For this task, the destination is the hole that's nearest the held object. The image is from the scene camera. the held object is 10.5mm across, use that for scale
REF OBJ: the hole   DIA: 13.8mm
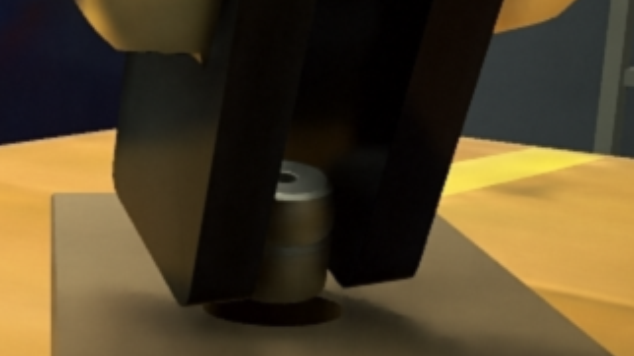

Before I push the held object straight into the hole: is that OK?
Not yet. Swing the held object's tail end 3 deg to the left and 12 deg away from the viewer, pivoting on its lower end. Then guide it straight in.
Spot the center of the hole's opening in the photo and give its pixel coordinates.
[272, 307]
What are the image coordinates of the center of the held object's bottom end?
[270, 281]
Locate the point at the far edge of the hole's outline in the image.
[273, 290]
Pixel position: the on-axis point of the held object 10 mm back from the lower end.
[281, 185]
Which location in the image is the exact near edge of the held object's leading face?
[269, 305]
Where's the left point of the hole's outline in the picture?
[201, 305]
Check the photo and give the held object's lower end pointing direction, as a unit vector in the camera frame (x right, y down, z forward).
[-0.03, 0.86, 0.52]
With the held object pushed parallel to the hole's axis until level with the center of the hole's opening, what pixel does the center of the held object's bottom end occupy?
[269, 308]
